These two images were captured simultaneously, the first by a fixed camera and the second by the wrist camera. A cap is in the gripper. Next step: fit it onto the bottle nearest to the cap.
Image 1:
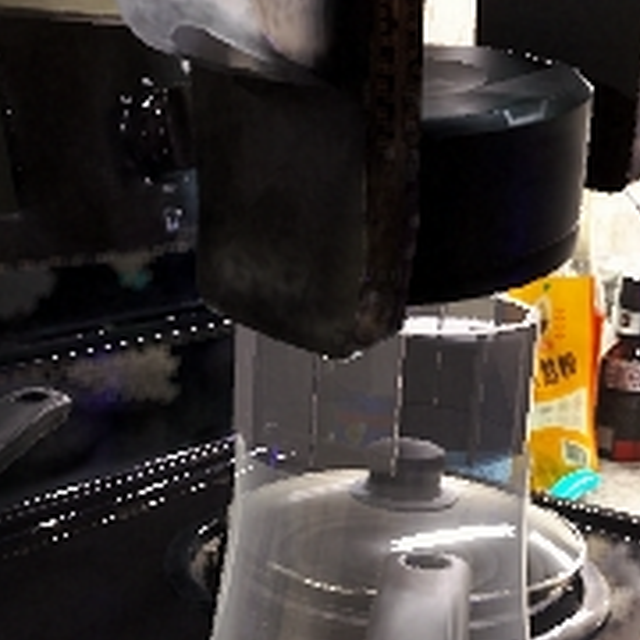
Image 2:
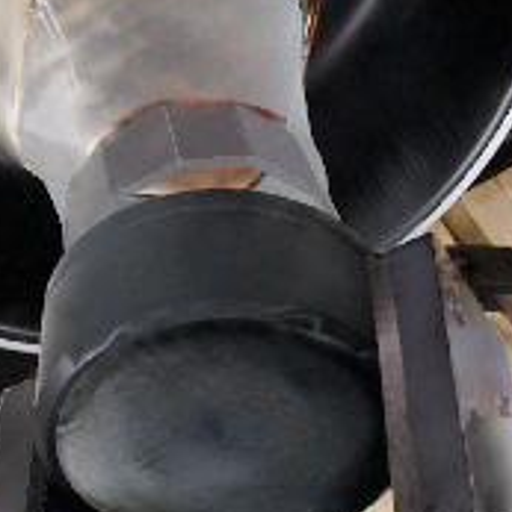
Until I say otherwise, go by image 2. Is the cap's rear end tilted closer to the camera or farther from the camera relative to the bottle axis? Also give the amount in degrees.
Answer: farther, 10°

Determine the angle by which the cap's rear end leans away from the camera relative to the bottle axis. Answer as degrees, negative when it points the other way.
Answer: +10

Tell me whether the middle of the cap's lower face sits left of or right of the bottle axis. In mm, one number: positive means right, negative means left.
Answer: +0.1

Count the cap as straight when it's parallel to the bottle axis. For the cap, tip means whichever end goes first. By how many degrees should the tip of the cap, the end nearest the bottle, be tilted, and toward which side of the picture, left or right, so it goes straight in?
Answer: 9° to the left

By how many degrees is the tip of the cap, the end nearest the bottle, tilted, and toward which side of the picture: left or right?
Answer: 9° to the right
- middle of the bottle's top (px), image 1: (388, 304)
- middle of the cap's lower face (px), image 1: (393, 250)
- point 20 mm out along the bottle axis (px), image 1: (400, 126)
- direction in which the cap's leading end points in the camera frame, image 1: [0.05, 0.88, 0.46]
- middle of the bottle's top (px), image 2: (212, 285)
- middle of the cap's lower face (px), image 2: (221, 314)
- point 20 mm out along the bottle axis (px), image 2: (239, 382)
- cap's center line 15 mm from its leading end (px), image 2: (223, 413)
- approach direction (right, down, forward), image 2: [-0.17, -0.37, 0.91]
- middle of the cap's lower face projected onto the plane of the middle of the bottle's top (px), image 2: (213, 286)
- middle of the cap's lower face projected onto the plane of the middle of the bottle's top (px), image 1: (390, 304)
